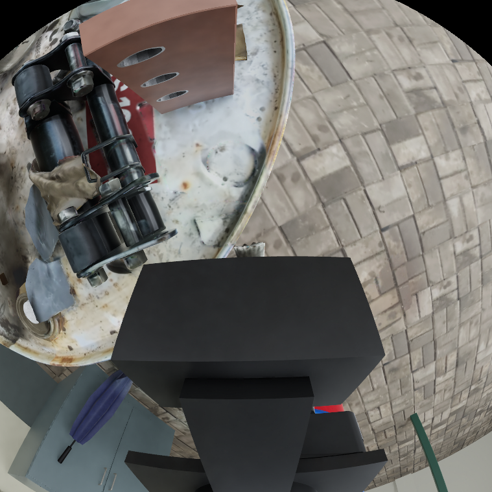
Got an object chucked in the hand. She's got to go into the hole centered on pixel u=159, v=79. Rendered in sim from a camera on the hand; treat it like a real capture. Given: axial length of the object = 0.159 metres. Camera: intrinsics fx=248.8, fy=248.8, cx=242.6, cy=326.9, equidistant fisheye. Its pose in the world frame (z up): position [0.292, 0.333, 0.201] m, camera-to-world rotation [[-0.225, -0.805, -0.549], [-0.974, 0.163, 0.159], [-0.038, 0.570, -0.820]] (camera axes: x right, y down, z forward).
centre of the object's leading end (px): (249, 243)
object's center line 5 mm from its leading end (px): (249, 252)
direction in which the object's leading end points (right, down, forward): [-0.06, -0.80, -0.60]
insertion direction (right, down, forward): [-0.22, -0.80, -0.55]
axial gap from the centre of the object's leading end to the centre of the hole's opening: 103.7 mm
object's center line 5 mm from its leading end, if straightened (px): (251, 252)
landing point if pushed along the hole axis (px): (200, 59)

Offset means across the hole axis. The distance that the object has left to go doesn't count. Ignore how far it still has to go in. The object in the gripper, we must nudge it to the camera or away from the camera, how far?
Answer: Away from the camera, 11.3 mm.

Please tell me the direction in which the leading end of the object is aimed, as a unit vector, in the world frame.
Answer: [0.98, -0.17, 0.04]

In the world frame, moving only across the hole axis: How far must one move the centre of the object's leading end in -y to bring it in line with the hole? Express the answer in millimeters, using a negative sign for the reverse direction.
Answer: -23.9

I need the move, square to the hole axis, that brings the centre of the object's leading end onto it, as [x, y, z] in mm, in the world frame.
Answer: [0.0, 23.9, -7.6]

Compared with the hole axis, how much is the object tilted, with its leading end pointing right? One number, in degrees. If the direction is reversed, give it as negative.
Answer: 9

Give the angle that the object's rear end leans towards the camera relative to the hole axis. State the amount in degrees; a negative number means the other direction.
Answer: -4

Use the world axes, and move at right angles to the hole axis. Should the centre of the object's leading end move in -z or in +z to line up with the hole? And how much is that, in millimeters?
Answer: -z, 7.6 mm

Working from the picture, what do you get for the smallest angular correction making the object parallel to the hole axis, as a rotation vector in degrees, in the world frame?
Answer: [0, 2, 10]
